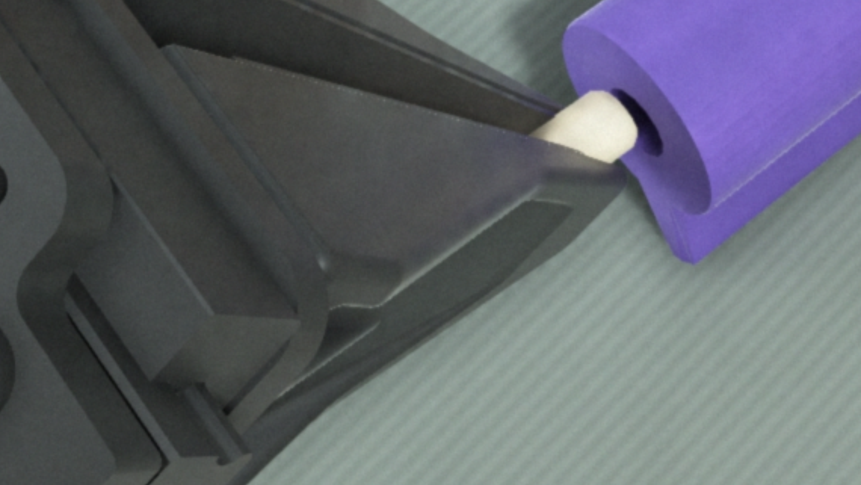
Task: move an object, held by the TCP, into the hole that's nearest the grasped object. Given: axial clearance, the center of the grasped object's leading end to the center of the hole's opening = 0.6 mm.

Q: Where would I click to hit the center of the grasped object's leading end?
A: (621, 113)
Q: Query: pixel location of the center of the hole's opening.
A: (635, 122)
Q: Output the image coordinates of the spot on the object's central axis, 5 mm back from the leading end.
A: (588, 136)
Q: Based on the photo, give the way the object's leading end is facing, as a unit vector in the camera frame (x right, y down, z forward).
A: [0.75, -0.59, 0.30]
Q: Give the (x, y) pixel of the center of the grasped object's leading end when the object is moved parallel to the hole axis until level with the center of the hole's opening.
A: (625, 110)
